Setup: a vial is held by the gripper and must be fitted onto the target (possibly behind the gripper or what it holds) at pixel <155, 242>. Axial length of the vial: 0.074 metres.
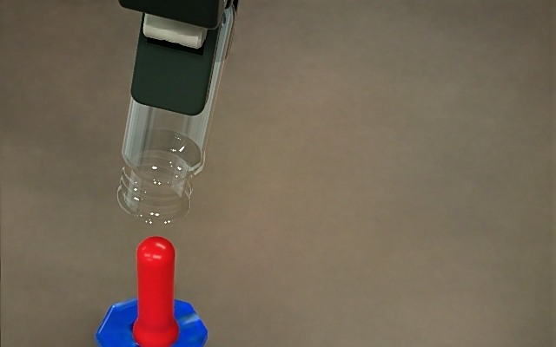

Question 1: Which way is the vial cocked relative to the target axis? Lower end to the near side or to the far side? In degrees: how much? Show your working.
Lower end at (153,203)
30 mm back along its center line: (168,125)
If it were straight, that would be at (152,130)
The difference has a component of 5.7 px to the far side
At about 2.15 px/mm, that's 5.7 / 2.15 = 2.7 mm
Its upper end leans asin(2.7 / 30) = 5° that way, so its lower end points to the near side
Answer: 5° to the near side

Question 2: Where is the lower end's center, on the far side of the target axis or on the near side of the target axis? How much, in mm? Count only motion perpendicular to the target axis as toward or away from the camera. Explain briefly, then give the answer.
Lower end at (153,203), target at (155,242)
Gap along the axis ≈ 24.6 mm
Pushed straight on, it lands at (153,258)
Its miss has a component of 16.1 px to the near side
Scale that way ≈ 2.17 px/mm
Offset = 16.1 / 2.17 = 7.4 mm
Answer: 7.4 mm to the near side

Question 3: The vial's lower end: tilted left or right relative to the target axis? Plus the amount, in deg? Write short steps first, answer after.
Lower end at (153,203)
30 mm back along its center line: (168,125)
If it were straight, that would be at (152,130)
The difference has a component of 15.5 px right
At about 3.32 px/mm, that's 15.5 / 3.32 = 4.7 mm
Its upper end leans asin(4.7 / 30) = 9° that way, so its lower end points left
Answer: 9° left

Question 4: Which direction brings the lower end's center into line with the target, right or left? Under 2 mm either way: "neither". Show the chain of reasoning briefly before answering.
Lower end at (153,203), target at (155,242)
Gap along the axis ≈ 24.6 mm
Pushed straight on, it lands at (153,258)
Its miss has a component of 2.4 px left
Scale that way ≈ 3.1 px/mm
Offset = 2.4 / 3.1 = 0.8 mm
Answer: neither

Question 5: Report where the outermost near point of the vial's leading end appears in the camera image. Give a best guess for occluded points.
(153,226)

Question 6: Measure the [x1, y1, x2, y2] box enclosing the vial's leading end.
[115, 180, 189, 226]

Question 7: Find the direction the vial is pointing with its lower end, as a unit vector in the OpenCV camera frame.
[-0.19, 0.79, 0.58]

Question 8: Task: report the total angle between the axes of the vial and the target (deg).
10
